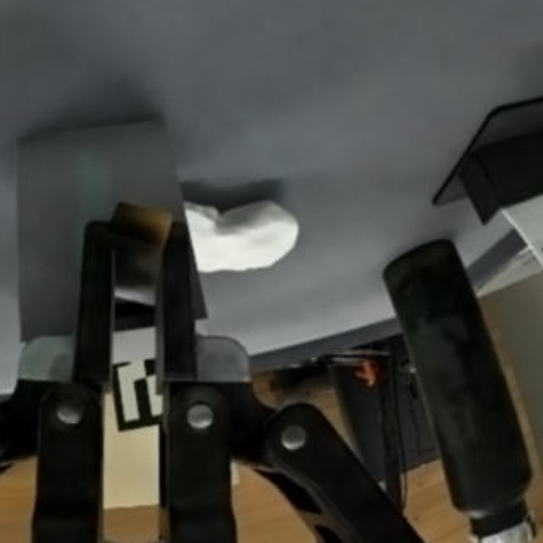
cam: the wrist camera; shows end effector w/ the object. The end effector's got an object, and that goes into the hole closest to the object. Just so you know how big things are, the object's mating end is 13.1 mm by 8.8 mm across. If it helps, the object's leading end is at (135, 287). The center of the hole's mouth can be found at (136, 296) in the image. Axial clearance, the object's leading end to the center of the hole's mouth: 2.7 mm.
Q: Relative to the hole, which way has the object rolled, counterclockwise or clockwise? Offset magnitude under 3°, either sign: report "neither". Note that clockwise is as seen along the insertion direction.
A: Clockwise

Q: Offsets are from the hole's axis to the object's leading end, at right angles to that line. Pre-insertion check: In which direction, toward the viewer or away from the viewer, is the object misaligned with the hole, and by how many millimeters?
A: Away from the viewer, 1.9 mm

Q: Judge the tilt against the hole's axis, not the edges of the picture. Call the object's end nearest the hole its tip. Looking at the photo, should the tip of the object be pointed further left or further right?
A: It should be pointed further right.

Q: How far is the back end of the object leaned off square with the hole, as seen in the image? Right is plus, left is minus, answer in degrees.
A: 4°

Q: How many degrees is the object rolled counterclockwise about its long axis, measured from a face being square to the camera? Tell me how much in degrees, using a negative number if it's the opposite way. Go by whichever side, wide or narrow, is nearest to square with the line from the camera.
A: -11

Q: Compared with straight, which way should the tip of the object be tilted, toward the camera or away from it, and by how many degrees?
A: Away from the camera, 6°

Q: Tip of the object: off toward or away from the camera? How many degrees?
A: Toward, 6°

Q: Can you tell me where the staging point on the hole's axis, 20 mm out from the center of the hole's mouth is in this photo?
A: (134, 269)

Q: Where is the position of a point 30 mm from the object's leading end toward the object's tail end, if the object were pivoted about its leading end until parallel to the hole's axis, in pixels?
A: (132, 239)

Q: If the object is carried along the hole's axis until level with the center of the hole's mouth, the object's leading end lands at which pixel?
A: (136, 290)

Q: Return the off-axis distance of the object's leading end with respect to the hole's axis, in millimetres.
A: 1.9 mm
